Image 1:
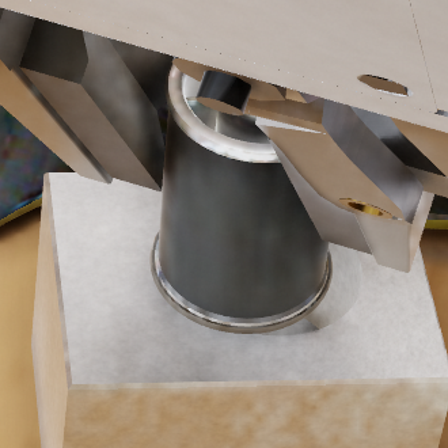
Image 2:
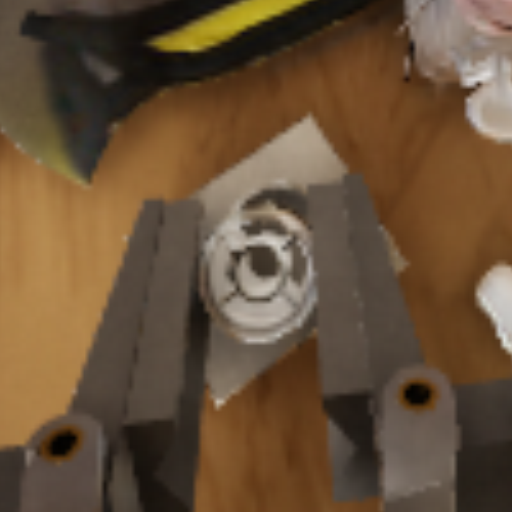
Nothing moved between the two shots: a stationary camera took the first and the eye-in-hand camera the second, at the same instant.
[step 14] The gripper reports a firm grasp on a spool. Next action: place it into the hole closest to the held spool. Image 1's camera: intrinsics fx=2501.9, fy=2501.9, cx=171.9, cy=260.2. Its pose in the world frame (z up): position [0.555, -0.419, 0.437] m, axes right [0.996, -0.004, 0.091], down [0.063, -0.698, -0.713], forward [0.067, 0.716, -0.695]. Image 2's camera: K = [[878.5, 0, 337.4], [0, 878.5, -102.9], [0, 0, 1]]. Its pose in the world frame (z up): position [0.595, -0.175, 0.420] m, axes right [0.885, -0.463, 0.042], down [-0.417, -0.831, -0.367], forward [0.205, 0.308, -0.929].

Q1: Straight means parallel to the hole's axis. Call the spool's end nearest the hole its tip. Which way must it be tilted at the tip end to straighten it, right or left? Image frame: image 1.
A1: left
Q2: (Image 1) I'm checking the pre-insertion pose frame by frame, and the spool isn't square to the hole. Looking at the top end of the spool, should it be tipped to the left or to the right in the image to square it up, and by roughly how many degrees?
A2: To the right, about 2°
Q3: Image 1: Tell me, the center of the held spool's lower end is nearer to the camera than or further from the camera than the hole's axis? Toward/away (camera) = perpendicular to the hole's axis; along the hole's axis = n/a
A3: nearer
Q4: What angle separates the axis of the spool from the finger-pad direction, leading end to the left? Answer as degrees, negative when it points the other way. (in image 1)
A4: 1
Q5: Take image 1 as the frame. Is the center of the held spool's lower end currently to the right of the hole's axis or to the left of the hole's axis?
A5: left
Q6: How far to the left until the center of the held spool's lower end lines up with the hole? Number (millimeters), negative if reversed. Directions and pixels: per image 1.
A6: -4
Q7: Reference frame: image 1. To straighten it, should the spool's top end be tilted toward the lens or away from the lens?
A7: Away from the lens, 3 degrees.
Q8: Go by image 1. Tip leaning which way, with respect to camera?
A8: Away from the camera.
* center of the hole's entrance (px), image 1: (269, 267)
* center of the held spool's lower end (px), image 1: (241, 265)
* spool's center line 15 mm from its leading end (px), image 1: (249, 188)
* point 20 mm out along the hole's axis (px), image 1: (286, 160)
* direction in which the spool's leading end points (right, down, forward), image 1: [-0.05, 0.68, 0.74]
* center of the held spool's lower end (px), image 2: (266, 258)
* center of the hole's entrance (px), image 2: (278, 239)
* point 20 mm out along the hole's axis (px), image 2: (276, 238)
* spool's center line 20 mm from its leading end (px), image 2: (262, 266)
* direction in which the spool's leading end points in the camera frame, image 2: [-0.03, 0.31, 0.95]
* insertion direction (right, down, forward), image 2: [-0.04, 0.37, 0.93]
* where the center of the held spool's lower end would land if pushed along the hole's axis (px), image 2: (266, 258)
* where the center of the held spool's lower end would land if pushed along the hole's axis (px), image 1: (239, 278)
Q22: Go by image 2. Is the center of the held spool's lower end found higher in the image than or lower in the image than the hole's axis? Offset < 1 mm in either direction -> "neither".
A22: lower
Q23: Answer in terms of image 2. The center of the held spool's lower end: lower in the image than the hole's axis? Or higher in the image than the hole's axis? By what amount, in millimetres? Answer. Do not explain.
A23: lower, 4 mm
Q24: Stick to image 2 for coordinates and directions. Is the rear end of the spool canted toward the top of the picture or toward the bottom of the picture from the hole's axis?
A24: down
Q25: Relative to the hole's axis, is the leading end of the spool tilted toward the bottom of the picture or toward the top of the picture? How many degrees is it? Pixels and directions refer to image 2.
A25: up, 4°
